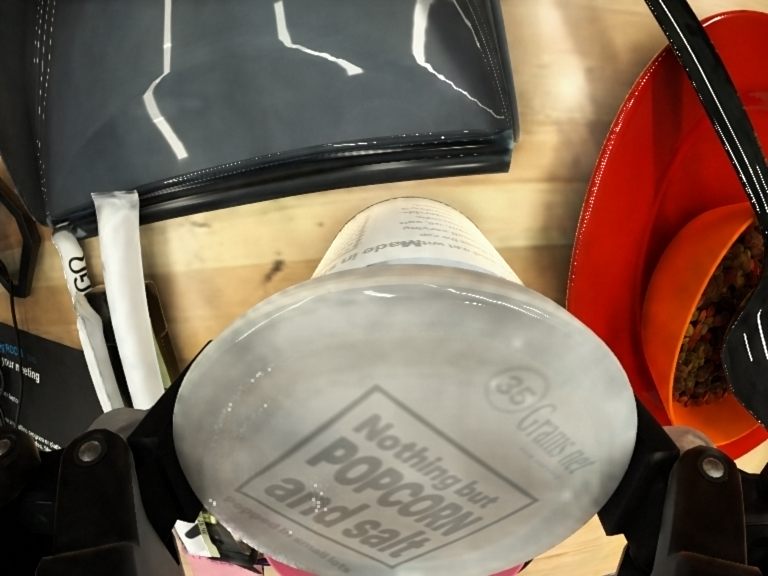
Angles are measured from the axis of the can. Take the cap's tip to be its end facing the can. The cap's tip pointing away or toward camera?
toward
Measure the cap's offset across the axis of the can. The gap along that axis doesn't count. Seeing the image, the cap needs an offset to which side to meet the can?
The right
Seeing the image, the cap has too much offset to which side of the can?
The left
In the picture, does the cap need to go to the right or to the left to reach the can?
It needs to go to the right.
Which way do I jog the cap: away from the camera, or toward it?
away
